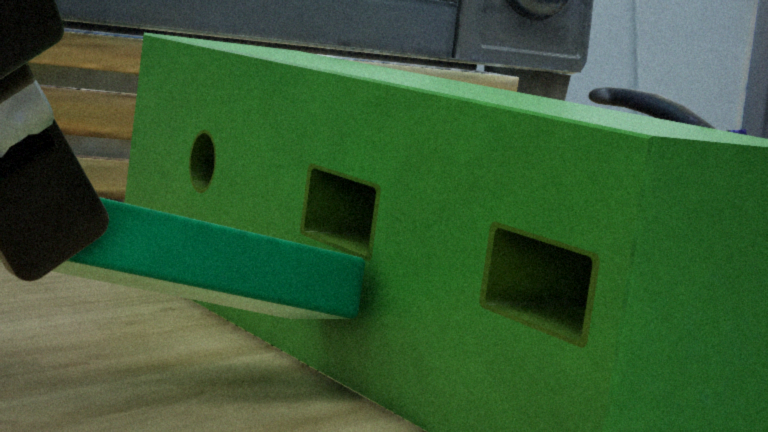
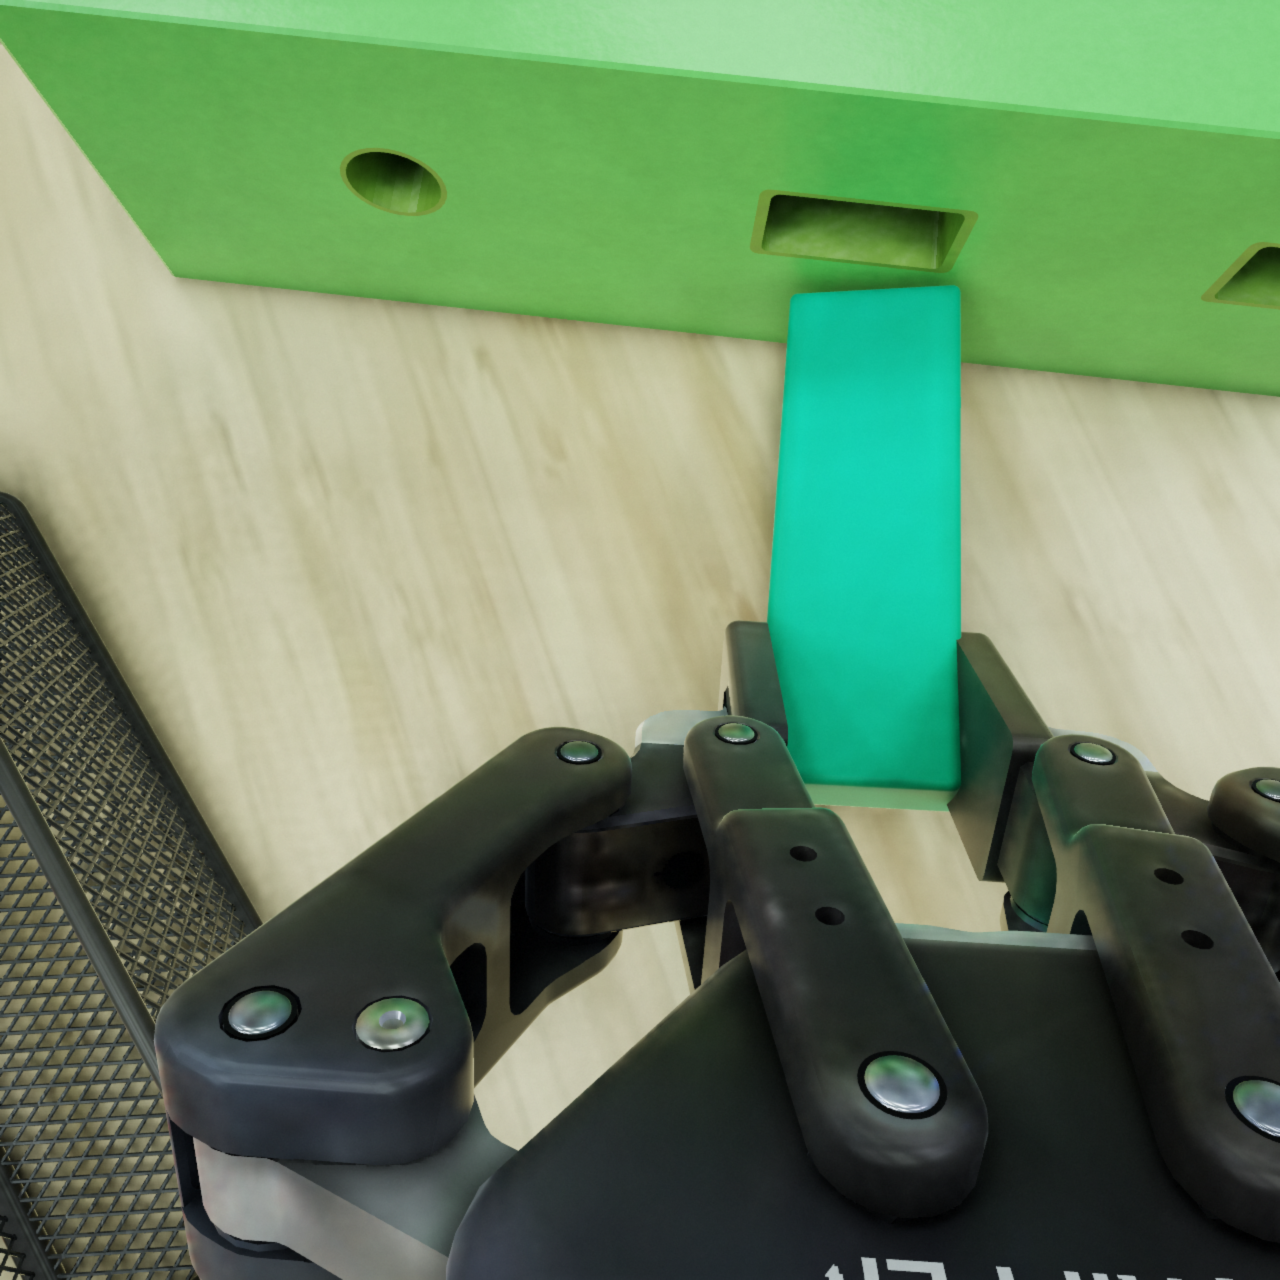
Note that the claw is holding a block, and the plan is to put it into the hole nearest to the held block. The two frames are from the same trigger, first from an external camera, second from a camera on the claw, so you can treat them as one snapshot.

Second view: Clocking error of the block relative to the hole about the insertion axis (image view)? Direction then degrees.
CCW 13.8 deg
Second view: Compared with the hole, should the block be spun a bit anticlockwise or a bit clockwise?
clockwise
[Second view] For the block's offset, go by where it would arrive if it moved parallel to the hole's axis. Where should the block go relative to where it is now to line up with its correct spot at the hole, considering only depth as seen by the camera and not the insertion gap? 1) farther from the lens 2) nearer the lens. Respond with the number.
2
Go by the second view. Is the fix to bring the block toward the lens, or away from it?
Toward the lens, 18.6 mm.
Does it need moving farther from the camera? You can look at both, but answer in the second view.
No.
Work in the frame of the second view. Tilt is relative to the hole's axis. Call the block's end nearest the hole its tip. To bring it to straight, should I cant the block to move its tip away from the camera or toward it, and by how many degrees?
Tip toward the camera, 9.1°
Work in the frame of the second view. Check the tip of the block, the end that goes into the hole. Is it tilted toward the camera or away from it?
Away from it
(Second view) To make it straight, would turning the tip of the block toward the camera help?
Yes
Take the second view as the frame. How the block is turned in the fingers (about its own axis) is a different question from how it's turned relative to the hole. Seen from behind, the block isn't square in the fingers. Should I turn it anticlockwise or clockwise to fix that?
clockwise
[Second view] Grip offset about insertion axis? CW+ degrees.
-12.8°
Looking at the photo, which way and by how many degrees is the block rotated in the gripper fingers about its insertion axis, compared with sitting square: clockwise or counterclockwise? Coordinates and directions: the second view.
counterclockwise, 12.8°
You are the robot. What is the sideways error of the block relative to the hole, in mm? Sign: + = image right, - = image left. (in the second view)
+3.6 mm
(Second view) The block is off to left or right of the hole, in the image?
Right
